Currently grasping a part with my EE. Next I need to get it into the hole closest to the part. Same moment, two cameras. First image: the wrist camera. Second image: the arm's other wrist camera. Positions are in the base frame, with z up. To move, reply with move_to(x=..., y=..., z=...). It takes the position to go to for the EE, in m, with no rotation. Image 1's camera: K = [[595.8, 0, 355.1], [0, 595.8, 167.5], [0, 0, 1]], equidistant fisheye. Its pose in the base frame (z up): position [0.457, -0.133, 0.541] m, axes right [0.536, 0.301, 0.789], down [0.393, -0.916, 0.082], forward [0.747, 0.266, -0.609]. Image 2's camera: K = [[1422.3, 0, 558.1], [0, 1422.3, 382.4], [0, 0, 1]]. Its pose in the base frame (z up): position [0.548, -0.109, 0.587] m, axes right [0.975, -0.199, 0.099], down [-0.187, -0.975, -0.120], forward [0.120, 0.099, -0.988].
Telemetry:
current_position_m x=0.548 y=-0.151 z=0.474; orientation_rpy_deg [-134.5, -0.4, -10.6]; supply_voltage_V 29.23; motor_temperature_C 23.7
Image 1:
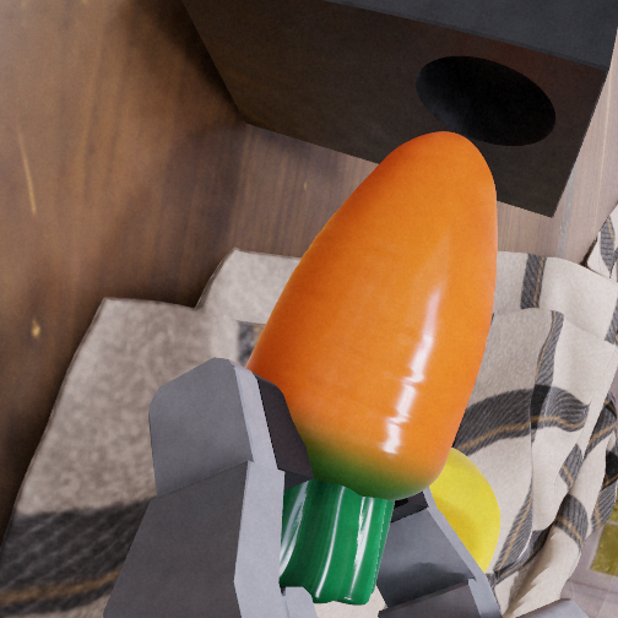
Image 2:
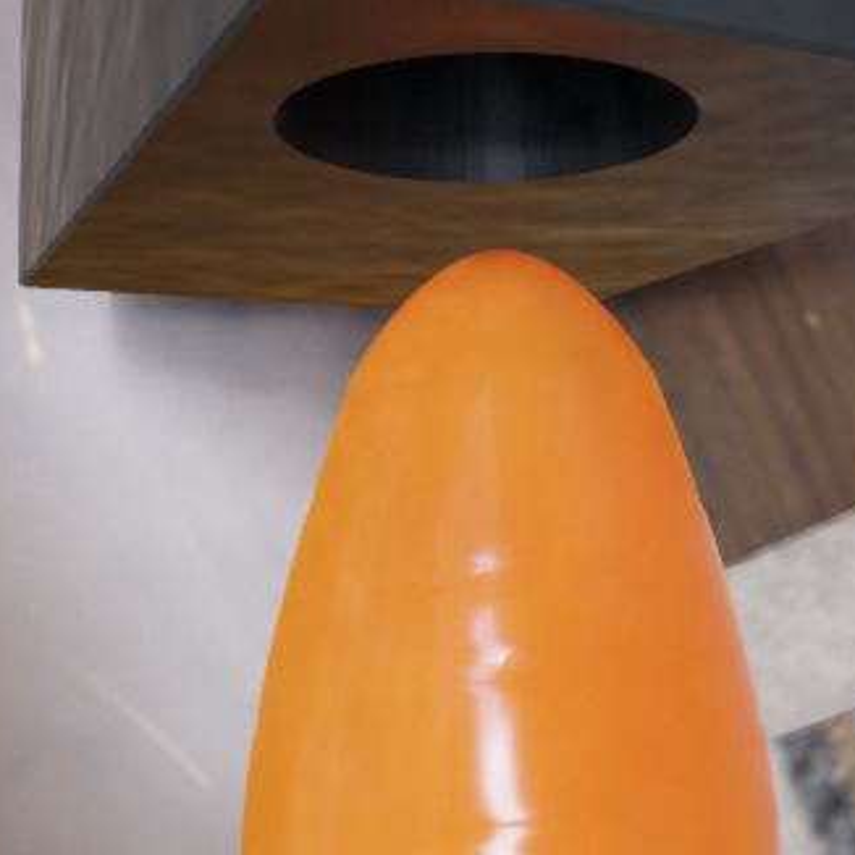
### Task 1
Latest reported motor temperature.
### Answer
23.7 C
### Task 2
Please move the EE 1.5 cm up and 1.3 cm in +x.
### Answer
move_to(x=0.561, y=-0.151, z=0.489)
